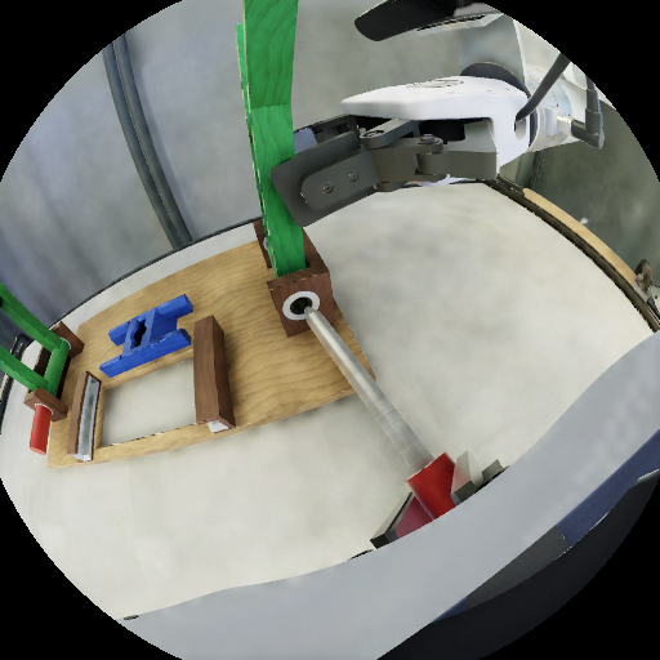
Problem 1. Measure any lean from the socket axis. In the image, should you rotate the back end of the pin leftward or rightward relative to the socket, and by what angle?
Leftward, 10°
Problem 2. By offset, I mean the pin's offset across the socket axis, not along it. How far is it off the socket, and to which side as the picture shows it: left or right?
2.5 mm to the right
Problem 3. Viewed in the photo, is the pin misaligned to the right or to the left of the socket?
Right
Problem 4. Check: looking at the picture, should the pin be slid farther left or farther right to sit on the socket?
Farther left
